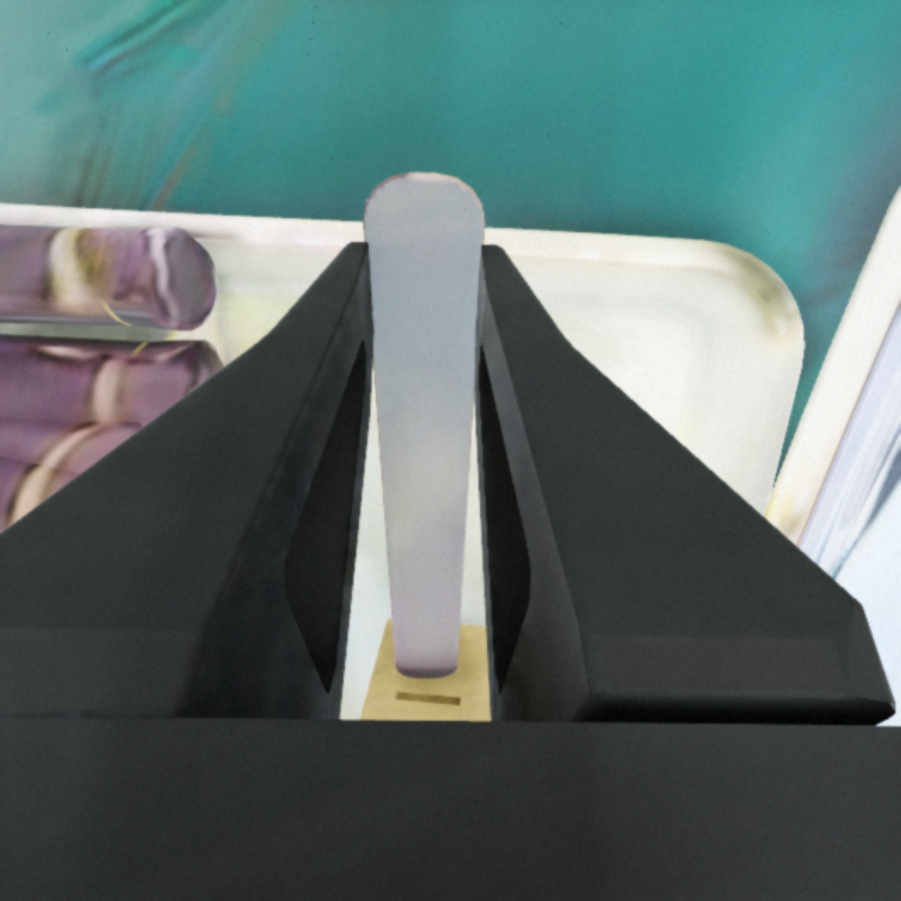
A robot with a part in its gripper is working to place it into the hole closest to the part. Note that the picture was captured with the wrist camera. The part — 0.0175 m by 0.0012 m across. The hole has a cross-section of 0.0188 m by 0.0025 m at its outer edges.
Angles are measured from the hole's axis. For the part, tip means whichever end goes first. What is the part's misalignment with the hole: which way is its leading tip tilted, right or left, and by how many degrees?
Left, 4 degrees
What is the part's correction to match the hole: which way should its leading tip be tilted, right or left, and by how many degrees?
Right, 4 degrees
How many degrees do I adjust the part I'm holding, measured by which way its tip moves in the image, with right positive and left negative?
4°
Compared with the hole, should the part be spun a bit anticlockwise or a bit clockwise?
clockwise
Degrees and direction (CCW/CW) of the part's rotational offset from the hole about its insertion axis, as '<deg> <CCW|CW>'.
8 CCW
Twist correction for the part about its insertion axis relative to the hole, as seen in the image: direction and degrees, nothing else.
clockwise 8°
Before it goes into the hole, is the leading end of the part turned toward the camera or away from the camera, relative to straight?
away
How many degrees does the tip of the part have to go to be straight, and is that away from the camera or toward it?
9°, toward the camera
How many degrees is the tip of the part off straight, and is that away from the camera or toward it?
9°, away from the camera
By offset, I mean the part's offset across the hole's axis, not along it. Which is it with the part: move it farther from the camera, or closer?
Move it closer to the camera, 5.7 mm.
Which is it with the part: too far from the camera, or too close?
Too far from the camera, 5.7 mm.
